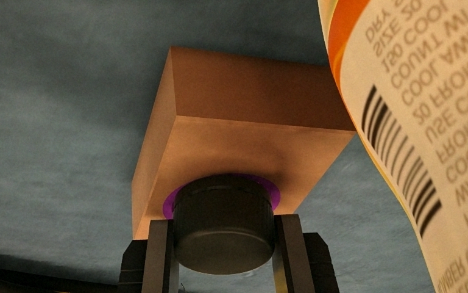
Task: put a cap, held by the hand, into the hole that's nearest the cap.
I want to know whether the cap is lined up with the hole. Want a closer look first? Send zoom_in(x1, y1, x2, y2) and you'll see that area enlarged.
zoom_in(140, 73, 360, 293)
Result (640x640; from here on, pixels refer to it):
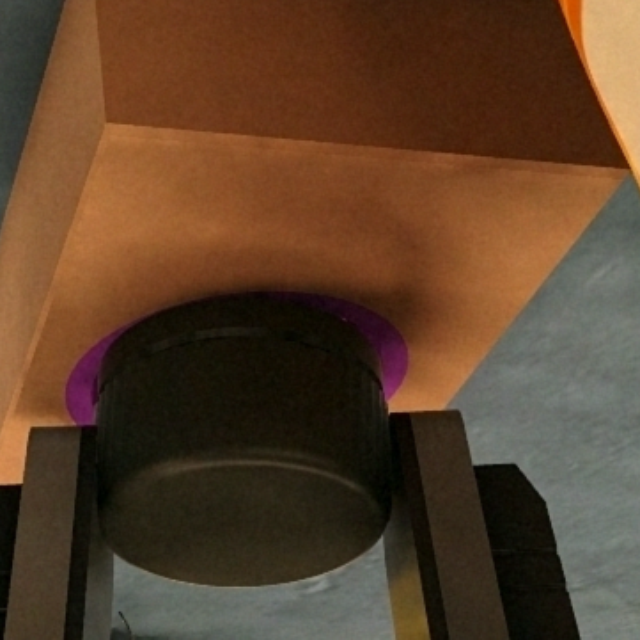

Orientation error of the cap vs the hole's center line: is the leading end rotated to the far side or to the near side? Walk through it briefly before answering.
If it were straight, the cap would be seen about 61° from end-on
It's seen about 58° from end-on
Its back end leans 61 - 58 = 3° to the near side, so its leading end points to the far side
Answer: Far side

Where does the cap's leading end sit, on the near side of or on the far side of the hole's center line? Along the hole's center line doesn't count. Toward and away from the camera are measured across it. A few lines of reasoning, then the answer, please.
Leading end at (240, 376), hole at (238, 384)
Gap along the axis ≈ 2.1 mm
Pushed straight in, it lands at (238, 358)
Its miss has a component of 26.5 px to the near side
Scale that way ≈ 4.67 px/mm
Offset = 26.5 / 4.67 = 5.7 mm
Answer: Near side

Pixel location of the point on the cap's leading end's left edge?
(100, 383)

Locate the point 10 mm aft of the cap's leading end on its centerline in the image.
(241, 462)

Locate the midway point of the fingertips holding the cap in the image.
(249, 528)

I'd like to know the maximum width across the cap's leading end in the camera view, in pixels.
283

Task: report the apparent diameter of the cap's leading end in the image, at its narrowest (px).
152
